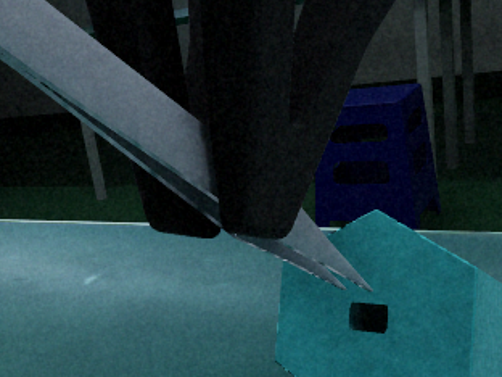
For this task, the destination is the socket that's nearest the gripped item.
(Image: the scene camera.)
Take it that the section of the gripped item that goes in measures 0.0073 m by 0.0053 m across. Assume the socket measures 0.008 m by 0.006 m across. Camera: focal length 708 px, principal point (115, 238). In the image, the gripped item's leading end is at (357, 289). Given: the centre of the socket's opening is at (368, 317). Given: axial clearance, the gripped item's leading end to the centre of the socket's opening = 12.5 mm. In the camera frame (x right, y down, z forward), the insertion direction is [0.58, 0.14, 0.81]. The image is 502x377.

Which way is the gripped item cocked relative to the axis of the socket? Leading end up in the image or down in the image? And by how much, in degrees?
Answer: 9° down
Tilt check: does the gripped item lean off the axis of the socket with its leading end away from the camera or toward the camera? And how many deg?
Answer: 4° toward
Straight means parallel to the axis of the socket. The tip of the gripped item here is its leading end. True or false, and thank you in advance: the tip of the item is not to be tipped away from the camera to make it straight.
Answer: False
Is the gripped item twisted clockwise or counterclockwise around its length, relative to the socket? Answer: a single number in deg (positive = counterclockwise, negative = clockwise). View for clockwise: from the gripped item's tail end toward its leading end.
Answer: 0
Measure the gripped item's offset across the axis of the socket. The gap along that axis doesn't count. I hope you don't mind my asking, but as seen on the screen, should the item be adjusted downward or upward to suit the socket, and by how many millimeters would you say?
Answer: Downward, 5.1 mm
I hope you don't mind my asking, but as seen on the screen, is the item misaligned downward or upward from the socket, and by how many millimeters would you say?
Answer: Upward, 5.1 mm
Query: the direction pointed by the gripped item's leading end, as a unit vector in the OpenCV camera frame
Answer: [0.58, 0.30, 0.75]
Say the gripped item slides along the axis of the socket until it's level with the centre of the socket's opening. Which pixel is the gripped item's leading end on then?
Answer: (375, 294)
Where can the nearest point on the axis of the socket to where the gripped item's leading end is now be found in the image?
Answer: (349, 314)
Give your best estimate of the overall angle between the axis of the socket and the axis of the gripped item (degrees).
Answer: 10
